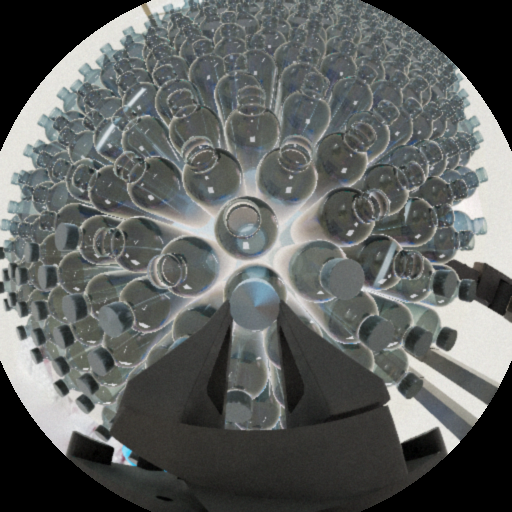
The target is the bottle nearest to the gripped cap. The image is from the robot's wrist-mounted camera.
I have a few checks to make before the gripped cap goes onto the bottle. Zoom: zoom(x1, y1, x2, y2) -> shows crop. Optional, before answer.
zoom(200, 230, 320, 350)
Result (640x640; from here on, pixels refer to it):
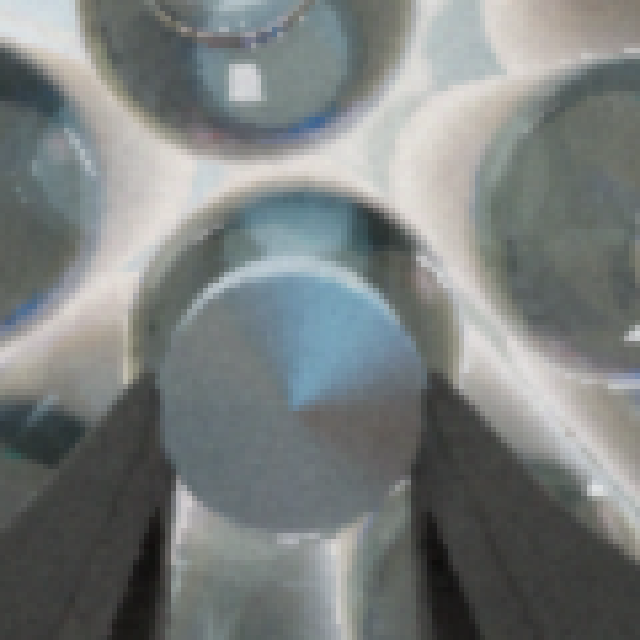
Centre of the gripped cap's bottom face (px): (291, 374)
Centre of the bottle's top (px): (292, 455)
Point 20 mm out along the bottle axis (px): (290, 516)
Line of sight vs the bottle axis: 19°
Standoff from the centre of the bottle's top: 5 mm
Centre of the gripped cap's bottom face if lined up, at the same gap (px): (291, 468)
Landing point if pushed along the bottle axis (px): (291, 365)
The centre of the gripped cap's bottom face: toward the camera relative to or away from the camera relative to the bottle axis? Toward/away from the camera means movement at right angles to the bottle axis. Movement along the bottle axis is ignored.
Toward
